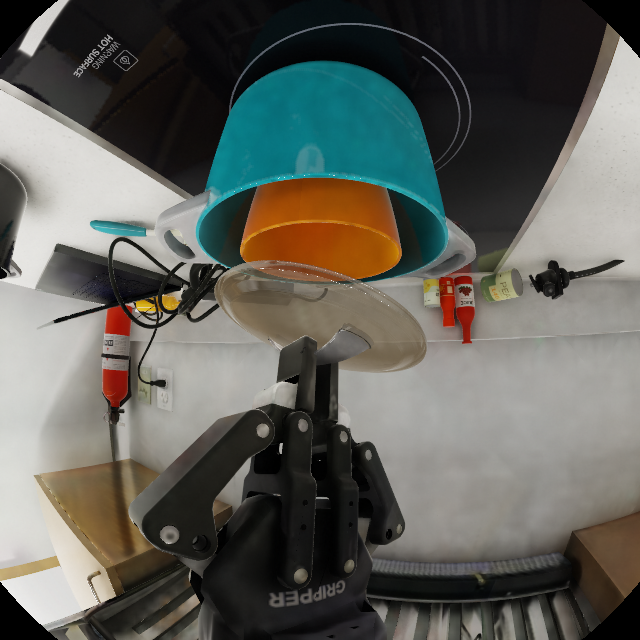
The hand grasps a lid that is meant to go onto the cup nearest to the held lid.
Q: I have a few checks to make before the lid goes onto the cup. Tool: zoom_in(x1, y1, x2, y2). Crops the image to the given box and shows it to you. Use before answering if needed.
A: zoom_in(130, 130, 490, 490)
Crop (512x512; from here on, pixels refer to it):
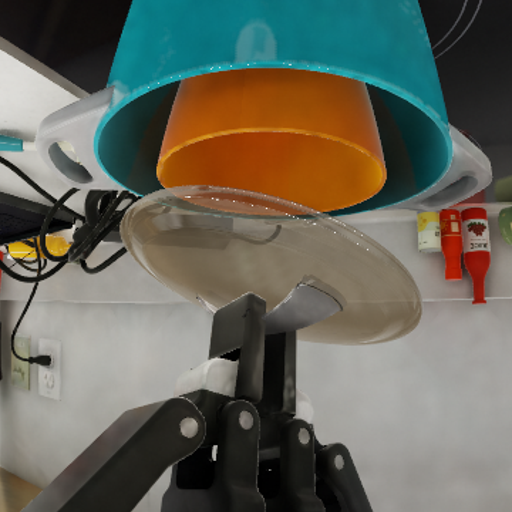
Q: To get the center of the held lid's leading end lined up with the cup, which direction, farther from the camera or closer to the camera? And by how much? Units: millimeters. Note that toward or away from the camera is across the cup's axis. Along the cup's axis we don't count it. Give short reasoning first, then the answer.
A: Leading end at [268, 279], cup at [271, 183]
Gap along the axis ≈ 30.4 mm
Pushed straight on, it lands at [269, 200]
Its miss has a component of 16.6 px farther from the camera
Scale that way ≈ 0.92 px/mm
Offset = 16.6 / 0.92 = 18.0 mm
=> closer, 18.0 mm
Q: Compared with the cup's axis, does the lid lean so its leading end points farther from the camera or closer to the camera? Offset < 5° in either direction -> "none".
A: farther
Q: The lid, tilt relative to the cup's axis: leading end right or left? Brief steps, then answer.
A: Leading end at [268, 279]
10 mm back along its center line: [260, 303]
If it were straight, that would be at [267, 306]
The difference has a component of 7.3 px left
At about 2.76 px/mm, that's 7.3 / 2.76 = 2.6 mm
Its tail end leans asin(2.6 / 10) = 15° that way, so its leading end points right
=> right
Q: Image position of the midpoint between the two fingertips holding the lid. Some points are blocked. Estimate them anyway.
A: [254, 313]
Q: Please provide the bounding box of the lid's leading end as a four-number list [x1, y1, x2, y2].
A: [127, 184, 420, 334]
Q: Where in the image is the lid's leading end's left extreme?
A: [134, 241]
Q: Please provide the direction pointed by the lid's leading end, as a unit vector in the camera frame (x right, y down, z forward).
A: [0.28, -0.88, 0.39]
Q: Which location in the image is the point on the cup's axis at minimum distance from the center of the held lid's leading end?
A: [269, 272]
